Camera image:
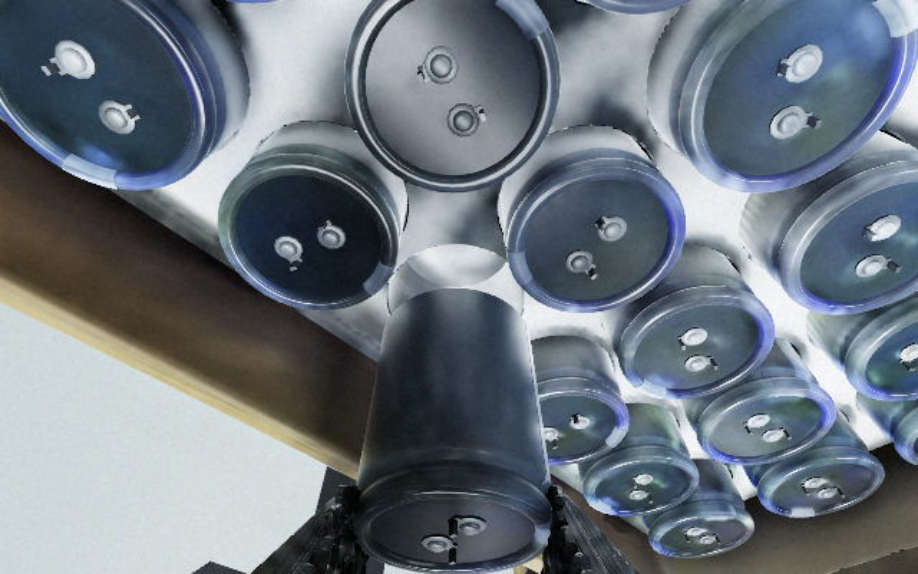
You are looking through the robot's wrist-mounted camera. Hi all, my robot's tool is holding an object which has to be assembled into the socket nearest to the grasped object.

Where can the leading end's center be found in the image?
[456, 339]
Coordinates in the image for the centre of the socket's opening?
[456, 303]
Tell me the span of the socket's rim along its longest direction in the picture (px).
136
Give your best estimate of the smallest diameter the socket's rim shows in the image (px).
106
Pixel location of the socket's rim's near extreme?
[456, 244]
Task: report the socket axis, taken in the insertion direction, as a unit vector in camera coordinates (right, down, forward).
[0.00, -0.60, 0.80]
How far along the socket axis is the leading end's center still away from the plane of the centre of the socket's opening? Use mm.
14.9 mm
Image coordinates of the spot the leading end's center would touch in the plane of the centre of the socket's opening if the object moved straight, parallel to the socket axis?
[456, 304]
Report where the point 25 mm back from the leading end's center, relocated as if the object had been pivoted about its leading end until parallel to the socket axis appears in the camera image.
[455, 417]
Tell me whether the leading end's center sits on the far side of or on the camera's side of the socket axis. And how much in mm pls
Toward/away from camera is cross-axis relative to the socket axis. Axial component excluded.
0.4 mm to the far side
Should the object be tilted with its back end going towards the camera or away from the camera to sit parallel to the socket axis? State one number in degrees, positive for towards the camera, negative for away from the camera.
4
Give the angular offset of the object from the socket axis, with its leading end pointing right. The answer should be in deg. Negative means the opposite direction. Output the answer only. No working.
0
